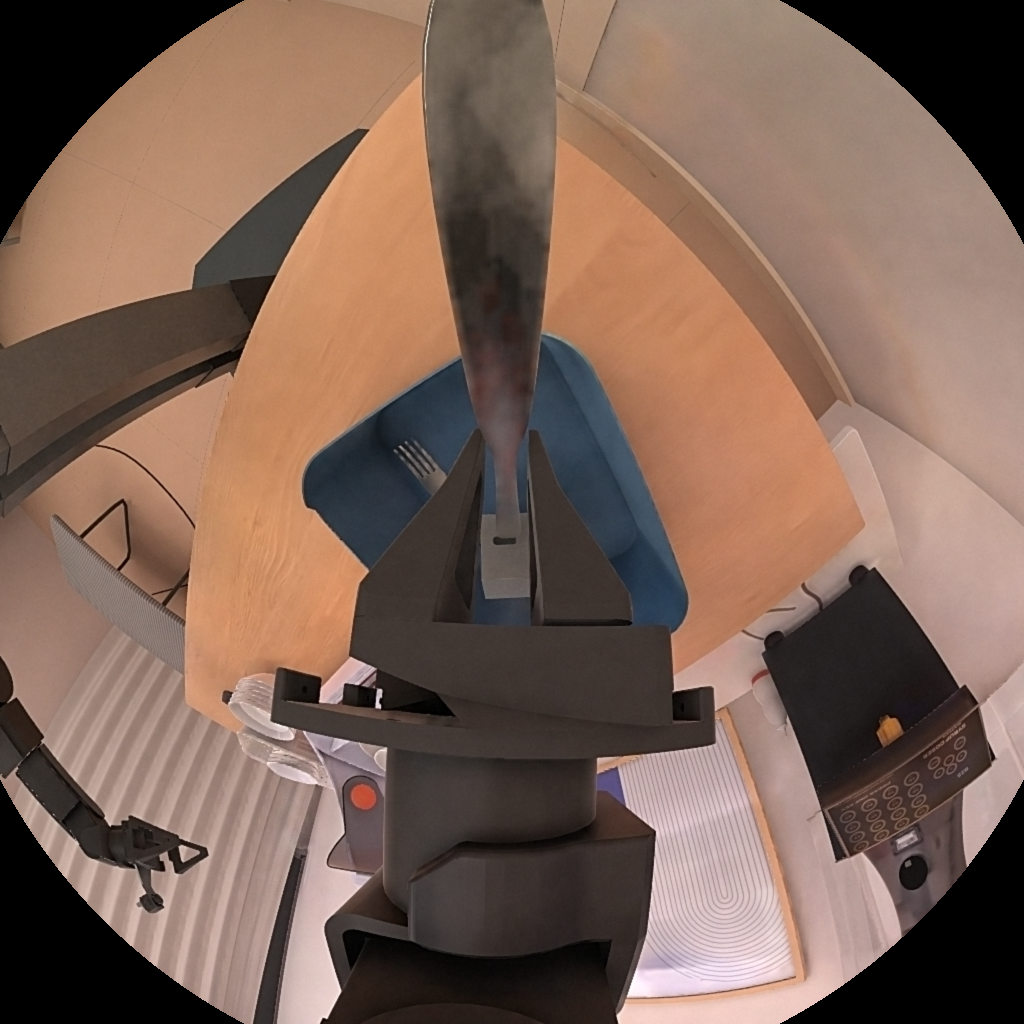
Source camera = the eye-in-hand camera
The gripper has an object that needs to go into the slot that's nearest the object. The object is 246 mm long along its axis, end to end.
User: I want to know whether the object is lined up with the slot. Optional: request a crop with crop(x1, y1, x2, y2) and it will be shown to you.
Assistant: crop(460, 450, 590, 580)
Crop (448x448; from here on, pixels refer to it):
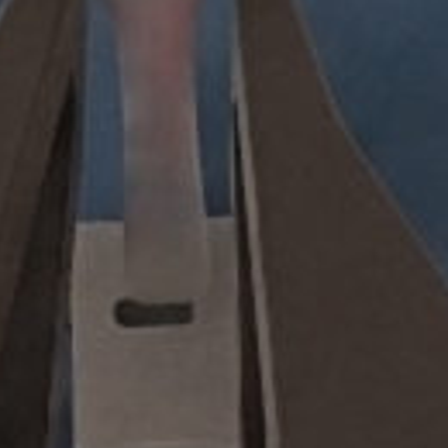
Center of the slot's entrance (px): [155, 311]
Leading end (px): [168, 297]
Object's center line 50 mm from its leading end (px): [164, 211]
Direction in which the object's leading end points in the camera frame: [0.00, 0.30, 0.95]
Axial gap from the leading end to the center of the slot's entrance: 17.3 mm
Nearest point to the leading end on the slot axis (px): [153, 270]
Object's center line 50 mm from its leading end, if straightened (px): [165, 146]
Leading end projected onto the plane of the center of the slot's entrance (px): [169, 337]

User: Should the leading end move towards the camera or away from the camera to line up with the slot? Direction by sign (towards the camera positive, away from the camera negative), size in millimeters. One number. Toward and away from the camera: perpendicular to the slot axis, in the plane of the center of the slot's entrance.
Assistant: -5.4

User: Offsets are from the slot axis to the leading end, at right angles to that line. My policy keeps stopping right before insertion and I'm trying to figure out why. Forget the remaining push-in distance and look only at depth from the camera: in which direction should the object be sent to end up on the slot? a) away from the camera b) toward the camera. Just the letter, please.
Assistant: a

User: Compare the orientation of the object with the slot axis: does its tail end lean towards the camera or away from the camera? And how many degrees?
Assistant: Towards, 11.8°

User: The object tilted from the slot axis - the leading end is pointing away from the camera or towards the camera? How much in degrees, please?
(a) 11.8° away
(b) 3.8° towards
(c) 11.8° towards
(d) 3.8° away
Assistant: a
